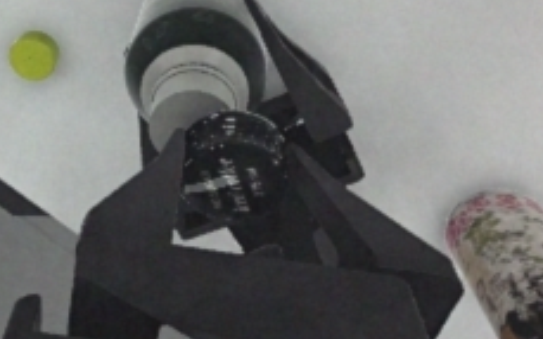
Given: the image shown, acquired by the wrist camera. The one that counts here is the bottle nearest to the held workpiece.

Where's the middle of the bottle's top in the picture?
(192, 129)
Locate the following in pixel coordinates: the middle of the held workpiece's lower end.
(231, 147)
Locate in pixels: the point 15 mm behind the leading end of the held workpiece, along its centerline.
(232, 177)
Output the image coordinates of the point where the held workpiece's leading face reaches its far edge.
(230, 182)
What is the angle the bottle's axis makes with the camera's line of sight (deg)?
32°
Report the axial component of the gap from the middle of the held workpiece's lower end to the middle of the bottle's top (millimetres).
4.3 mm
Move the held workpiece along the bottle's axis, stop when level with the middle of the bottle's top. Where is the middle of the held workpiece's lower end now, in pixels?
(230, 140)
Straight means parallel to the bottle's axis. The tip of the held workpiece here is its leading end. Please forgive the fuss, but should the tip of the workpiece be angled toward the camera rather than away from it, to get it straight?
No
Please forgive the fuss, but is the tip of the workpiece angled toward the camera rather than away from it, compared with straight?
Yes
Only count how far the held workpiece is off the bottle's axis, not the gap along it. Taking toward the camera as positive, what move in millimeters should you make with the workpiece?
4.7 mm
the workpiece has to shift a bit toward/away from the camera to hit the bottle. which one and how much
toward, 4.7 mm
